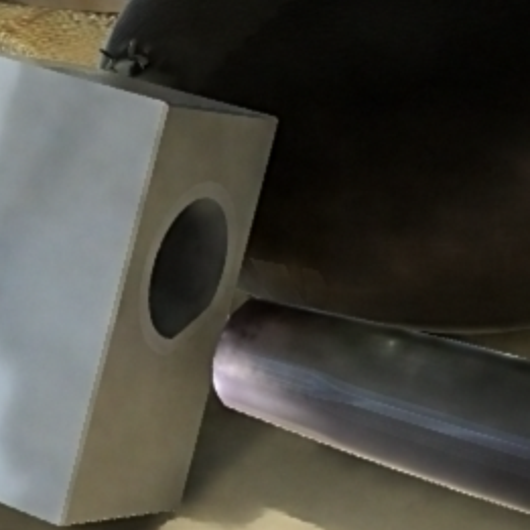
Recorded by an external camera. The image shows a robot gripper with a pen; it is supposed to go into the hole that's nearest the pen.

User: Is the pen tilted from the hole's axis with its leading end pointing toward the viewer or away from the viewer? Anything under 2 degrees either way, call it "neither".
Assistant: neither

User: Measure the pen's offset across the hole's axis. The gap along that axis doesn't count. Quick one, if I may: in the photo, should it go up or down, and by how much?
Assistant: Up, 8.6 mm

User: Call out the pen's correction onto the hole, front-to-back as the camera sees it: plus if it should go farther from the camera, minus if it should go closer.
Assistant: -4.5 mm

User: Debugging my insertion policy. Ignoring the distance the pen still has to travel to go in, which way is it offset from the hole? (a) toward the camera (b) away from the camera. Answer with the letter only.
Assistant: b

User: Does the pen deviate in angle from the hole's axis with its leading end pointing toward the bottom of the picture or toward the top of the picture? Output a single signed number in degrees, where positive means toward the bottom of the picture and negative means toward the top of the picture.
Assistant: 2
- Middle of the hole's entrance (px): (189, 268)
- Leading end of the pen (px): (239, 350)
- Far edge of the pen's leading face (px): (263, 357)
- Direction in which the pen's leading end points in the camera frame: [-0.78, -0.22, 0.59]
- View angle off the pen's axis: 63 degrees
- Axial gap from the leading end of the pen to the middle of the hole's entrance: 9.0 mm
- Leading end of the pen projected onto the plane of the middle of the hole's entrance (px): (184, 331)
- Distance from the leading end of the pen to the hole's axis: 9.7 mm
